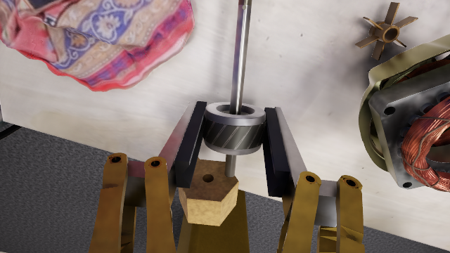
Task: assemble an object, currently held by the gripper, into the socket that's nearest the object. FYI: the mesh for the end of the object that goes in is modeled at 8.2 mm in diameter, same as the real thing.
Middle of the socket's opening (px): (208, 178)
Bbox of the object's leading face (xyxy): [224, 172, 234, 178]
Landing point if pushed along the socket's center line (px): (229, 178)
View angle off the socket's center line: 43°
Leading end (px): (229, 175)
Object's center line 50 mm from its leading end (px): (234, 115)
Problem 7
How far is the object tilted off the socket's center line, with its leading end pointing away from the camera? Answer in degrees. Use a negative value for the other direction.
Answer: -14
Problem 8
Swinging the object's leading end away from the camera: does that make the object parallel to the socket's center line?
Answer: Yes
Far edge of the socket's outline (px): (208, 174)
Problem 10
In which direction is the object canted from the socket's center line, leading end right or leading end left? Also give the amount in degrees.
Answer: Left, 1°
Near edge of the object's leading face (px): (229, 178)
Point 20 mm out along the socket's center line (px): (208, 159)
